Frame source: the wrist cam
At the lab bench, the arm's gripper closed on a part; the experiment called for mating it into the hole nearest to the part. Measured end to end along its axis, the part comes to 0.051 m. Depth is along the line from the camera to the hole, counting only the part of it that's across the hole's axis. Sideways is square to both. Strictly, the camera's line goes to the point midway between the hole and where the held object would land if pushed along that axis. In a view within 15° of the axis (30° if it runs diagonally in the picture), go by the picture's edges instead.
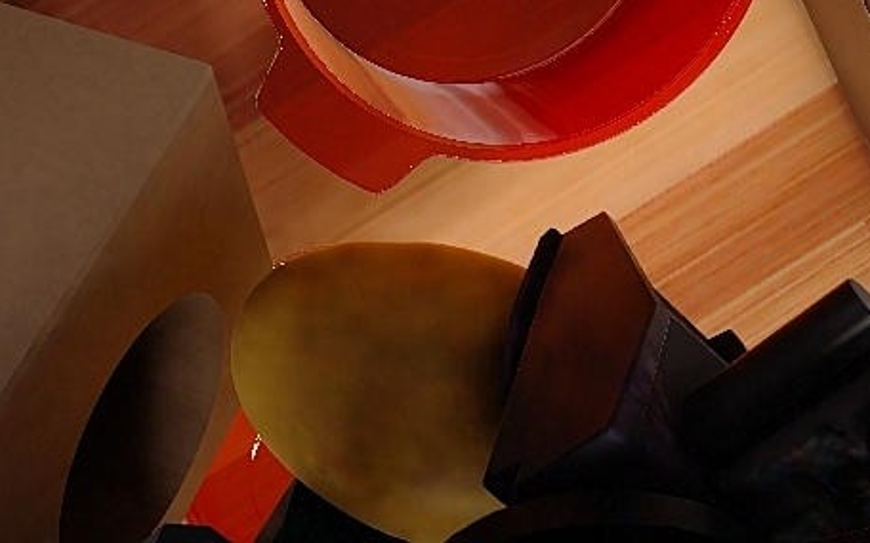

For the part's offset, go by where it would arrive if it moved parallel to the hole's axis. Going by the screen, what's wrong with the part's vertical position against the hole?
It's high
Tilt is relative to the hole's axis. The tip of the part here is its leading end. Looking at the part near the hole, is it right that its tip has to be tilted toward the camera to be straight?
No
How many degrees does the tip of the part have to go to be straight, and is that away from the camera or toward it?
5°, away from the camera
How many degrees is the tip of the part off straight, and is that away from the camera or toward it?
5°, toward the camera
